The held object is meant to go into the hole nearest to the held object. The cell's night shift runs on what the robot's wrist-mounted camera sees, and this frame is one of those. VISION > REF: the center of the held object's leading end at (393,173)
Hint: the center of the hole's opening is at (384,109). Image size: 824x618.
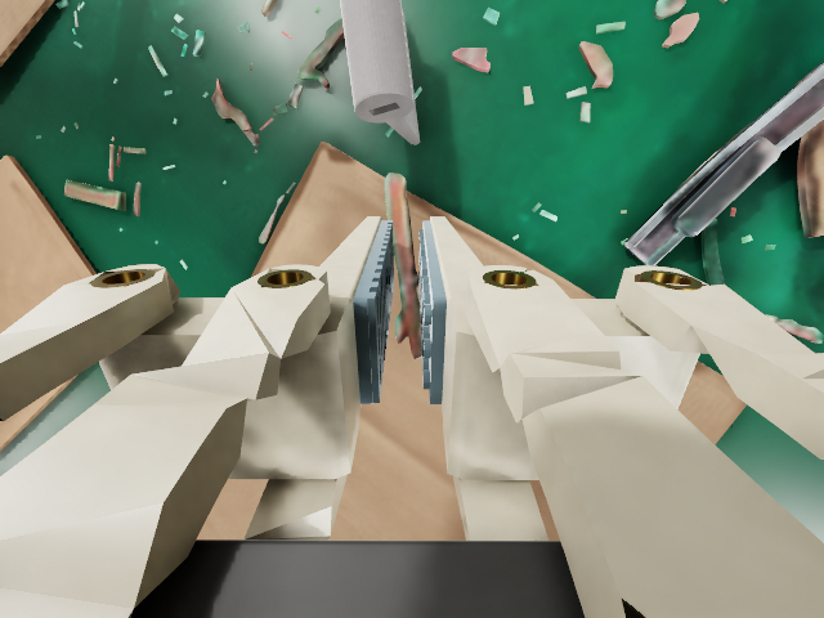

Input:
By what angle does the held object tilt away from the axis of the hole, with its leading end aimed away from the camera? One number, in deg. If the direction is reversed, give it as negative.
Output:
15
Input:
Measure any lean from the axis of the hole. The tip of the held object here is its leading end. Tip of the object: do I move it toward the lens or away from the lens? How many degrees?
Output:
Toward the lens, 15°
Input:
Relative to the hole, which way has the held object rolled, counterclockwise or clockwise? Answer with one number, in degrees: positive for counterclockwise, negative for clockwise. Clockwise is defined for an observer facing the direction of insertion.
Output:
-9
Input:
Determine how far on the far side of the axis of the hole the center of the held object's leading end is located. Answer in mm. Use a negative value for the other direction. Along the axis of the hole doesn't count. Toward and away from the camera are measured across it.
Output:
3.8
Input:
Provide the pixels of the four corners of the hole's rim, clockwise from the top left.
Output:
(368,110), (395,102), (400,108), (373,115)
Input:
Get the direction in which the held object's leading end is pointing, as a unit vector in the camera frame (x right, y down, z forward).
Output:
[-0.12, -0.97, 0.20]
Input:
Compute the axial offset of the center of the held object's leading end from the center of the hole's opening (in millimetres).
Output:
17.8 mm
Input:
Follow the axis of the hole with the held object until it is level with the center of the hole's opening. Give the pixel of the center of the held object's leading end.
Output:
(385,115)
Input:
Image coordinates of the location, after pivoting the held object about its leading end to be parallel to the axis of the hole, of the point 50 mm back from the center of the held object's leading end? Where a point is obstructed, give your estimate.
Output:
(413,331)
